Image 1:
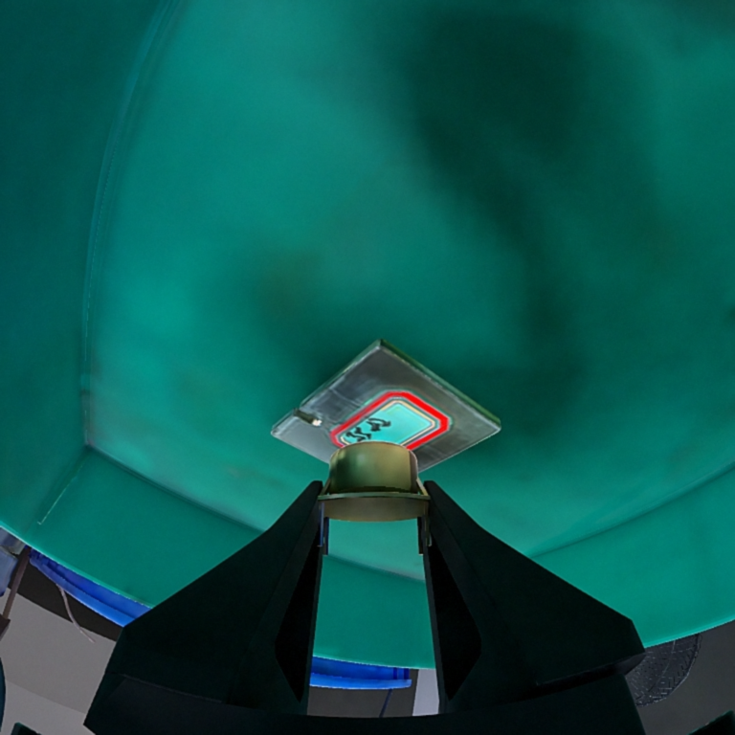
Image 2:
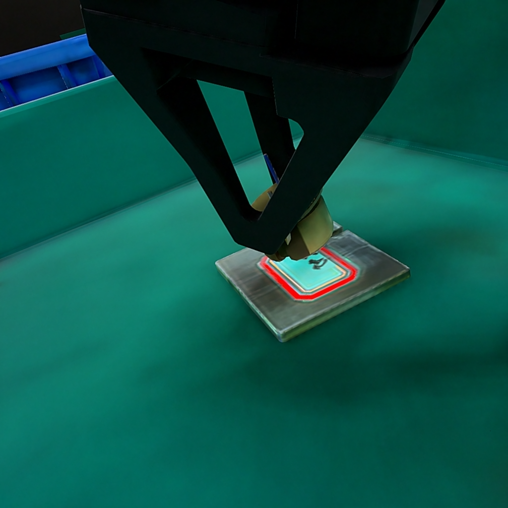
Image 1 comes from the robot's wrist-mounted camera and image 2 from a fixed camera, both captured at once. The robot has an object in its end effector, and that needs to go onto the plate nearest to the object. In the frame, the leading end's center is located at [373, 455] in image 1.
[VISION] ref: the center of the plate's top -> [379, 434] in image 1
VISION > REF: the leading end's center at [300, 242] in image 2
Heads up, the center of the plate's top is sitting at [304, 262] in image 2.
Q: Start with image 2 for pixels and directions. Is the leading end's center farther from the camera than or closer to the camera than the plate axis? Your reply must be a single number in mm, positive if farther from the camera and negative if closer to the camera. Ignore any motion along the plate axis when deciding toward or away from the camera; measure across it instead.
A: 1

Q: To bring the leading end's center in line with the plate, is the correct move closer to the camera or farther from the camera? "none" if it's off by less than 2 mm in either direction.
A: none
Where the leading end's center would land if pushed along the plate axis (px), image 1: [375, 434]
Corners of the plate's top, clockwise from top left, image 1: [268, 435], [372, 339], [504, 428], [383, 490]
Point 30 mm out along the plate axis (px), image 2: [286, 187]
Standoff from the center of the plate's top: 8 mm
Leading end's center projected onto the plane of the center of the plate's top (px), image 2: [305, 261]
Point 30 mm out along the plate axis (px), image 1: [368, 522]
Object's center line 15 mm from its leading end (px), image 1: [373, 502]

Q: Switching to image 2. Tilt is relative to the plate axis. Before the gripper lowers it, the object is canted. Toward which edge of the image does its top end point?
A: Left

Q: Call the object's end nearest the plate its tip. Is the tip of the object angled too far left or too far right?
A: Too far right

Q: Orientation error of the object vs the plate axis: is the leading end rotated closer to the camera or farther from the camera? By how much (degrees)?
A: 2 deg farther

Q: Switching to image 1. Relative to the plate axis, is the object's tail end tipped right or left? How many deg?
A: 7 deg right

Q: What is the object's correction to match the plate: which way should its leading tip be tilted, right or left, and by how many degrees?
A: Right, 7 degrees
